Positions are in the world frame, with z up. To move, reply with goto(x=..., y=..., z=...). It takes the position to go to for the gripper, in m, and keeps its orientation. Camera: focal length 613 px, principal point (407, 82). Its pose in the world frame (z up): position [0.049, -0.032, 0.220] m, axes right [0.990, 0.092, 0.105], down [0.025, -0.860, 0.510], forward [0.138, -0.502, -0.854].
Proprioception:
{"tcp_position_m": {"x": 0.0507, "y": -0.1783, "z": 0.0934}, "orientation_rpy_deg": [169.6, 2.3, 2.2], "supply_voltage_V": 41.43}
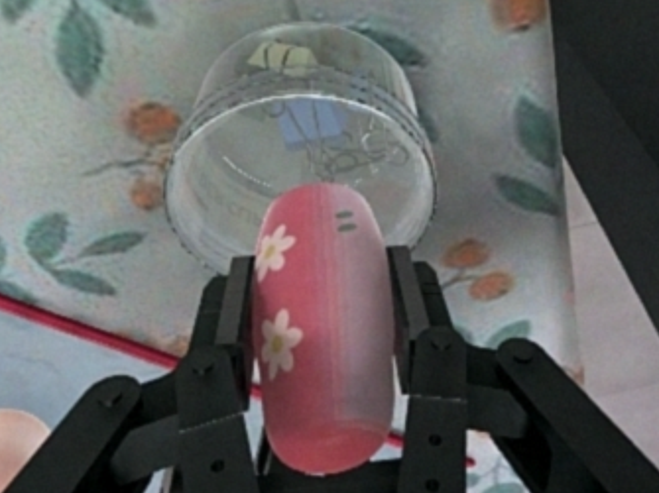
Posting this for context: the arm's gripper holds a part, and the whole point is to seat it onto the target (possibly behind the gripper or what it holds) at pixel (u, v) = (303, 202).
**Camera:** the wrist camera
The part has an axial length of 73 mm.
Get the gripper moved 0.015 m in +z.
goto(x=0.0507, y=-0.1783, z=0.1084)
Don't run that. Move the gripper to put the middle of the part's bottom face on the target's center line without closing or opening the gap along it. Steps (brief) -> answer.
Now at {"x": 0.0507, "y": -0.1783, "z": 0.0934}
Move by {"x": -0.0051, "y": -0.0062, "z": 0.0000}
x: 0.0507 - 0.0051 = 0.0456
y: -0.1783 - 0.0062 = -0.1845
z: 0.0934 + 0.0000 = 0.0934
Answer: goto(x=0.0456, y=-0.1845, z=0.0934)
